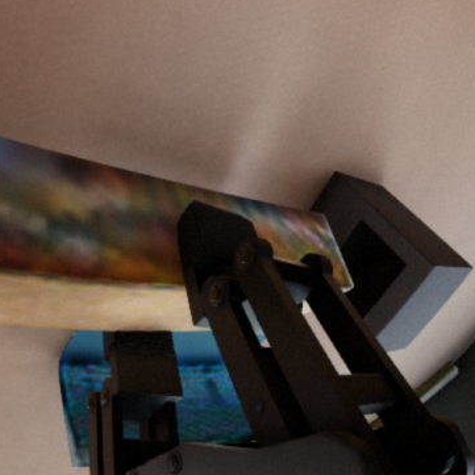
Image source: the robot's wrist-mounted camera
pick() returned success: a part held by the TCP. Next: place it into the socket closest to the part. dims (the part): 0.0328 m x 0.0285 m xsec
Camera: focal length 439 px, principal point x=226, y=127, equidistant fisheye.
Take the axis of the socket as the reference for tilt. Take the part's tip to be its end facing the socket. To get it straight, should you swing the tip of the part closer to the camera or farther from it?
closer

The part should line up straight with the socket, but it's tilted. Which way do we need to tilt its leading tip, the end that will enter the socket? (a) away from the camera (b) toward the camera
b

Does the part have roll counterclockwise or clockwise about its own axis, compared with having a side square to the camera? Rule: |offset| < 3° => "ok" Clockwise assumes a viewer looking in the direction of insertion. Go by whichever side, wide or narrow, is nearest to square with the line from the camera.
Counterclockwise

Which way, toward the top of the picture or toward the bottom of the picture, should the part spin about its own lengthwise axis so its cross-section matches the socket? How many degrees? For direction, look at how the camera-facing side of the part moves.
21° up

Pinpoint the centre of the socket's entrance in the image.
x=359, y=272

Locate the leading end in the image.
x=303, y=271

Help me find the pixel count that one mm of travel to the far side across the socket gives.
2.0

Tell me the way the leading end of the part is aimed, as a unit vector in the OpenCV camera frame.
[0.74, 0.26, 0.62]

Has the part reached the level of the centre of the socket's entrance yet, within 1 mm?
No

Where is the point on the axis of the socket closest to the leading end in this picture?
x=305, y=269
